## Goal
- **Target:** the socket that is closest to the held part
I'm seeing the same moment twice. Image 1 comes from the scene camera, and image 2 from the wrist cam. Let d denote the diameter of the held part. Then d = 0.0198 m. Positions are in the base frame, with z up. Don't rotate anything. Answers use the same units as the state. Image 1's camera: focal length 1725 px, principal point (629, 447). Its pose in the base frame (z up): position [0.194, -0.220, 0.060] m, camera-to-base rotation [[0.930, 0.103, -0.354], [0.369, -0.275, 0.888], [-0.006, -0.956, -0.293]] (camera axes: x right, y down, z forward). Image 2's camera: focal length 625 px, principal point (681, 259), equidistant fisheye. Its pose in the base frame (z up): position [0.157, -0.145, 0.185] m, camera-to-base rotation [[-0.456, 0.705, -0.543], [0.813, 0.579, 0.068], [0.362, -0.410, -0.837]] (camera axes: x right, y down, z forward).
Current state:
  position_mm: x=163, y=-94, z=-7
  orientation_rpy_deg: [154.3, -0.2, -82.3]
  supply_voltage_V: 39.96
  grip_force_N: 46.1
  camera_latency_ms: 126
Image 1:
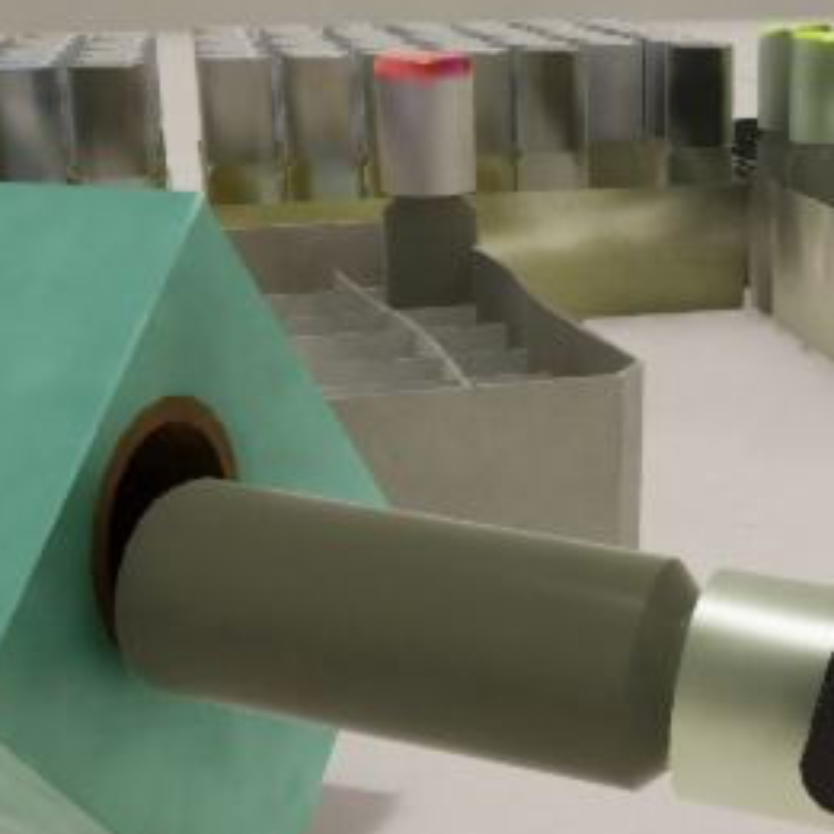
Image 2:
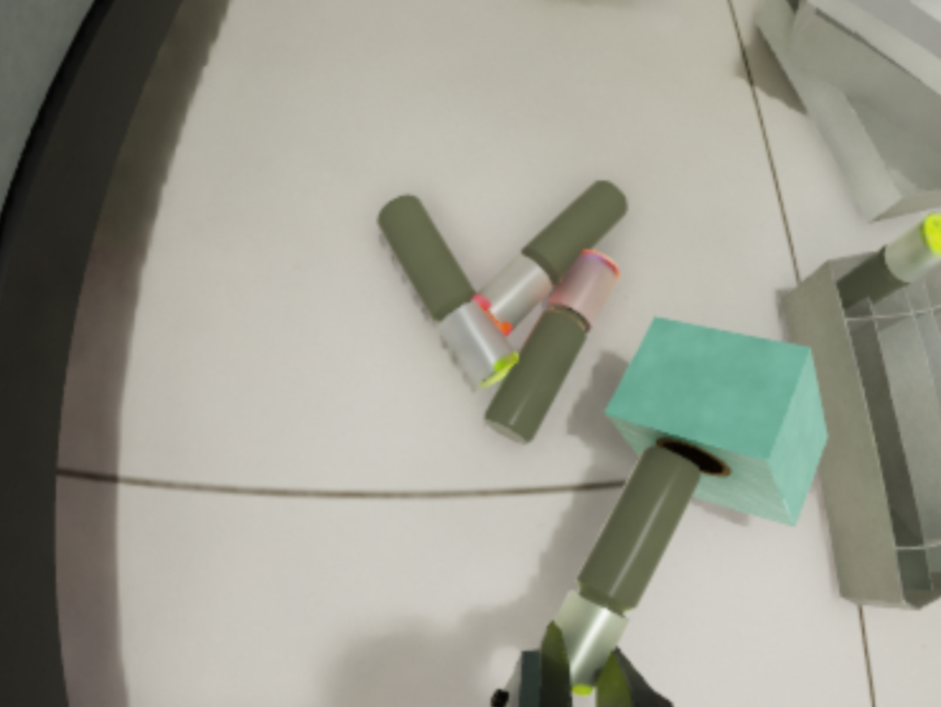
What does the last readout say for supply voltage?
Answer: 39.96 V

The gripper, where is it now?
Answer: x=163, y=-94, z=-7
